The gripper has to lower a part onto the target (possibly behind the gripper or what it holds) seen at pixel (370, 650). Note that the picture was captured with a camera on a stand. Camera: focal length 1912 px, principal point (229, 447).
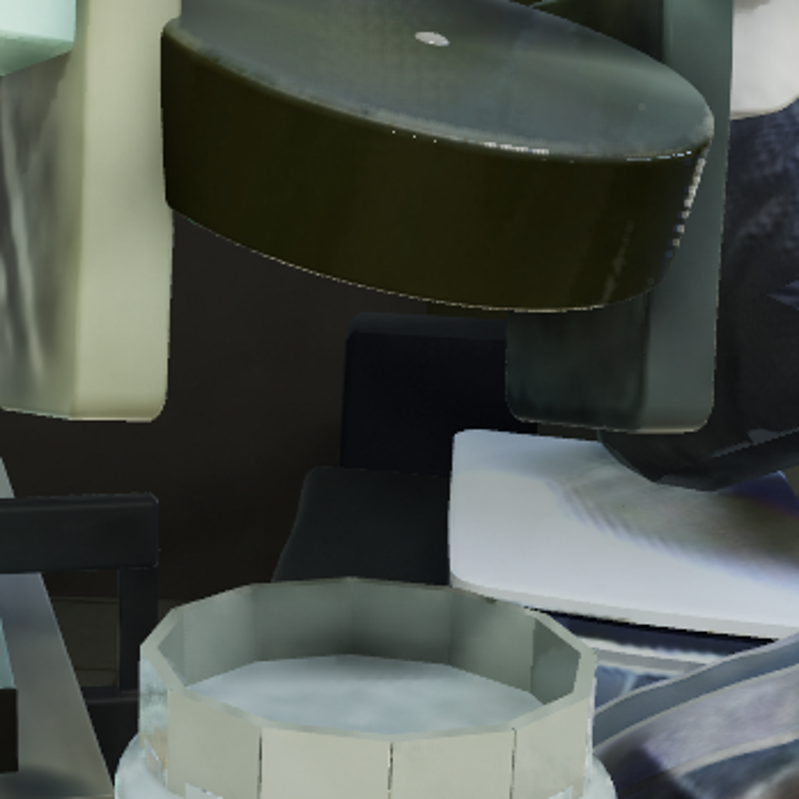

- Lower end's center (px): (394, 192)
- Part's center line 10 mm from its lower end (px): (424, 70)
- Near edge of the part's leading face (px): (377, 293)
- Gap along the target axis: 38.5 mm
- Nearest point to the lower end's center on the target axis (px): (389, 191)
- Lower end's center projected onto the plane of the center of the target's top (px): (374, 653)
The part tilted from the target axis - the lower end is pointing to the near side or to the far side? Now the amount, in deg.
Far side, 11°
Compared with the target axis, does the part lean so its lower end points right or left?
Left
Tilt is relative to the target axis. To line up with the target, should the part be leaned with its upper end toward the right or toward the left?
Its upper end should be leaned toward the left.
